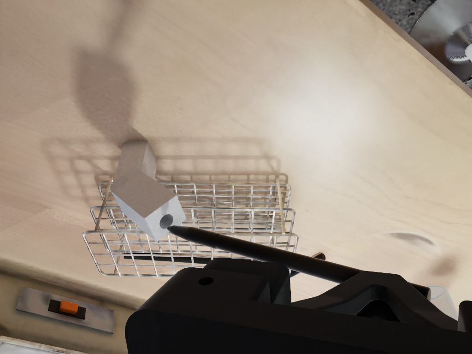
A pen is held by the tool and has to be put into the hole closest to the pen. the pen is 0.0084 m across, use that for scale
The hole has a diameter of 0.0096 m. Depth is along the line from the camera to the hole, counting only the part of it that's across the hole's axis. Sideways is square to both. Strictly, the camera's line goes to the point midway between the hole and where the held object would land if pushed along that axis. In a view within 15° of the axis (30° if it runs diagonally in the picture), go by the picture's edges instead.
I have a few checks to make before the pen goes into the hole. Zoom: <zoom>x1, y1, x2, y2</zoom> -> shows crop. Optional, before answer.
<zoom>130, 190, 230, 290</zoom>
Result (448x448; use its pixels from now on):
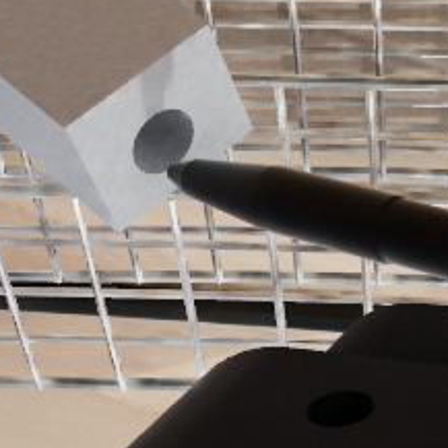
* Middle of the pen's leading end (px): x=171, y=171
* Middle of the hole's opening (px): x=163, y=141
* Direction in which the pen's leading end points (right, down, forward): [-0.76, -0.09, 0.64]
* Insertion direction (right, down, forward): [-0.66, -0.34, 0.67]
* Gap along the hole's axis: 4.1 mm
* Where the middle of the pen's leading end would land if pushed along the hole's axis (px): x=154, y=158

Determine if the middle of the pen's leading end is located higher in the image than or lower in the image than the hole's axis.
Lower

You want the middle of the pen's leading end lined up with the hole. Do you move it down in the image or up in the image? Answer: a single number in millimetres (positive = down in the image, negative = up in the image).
-2.5

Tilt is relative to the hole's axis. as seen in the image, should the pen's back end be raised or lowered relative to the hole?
it should be lowered.

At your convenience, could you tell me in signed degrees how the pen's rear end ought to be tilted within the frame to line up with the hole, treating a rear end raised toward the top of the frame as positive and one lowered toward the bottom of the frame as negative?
-15°
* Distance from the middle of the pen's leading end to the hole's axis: 2.5 mm
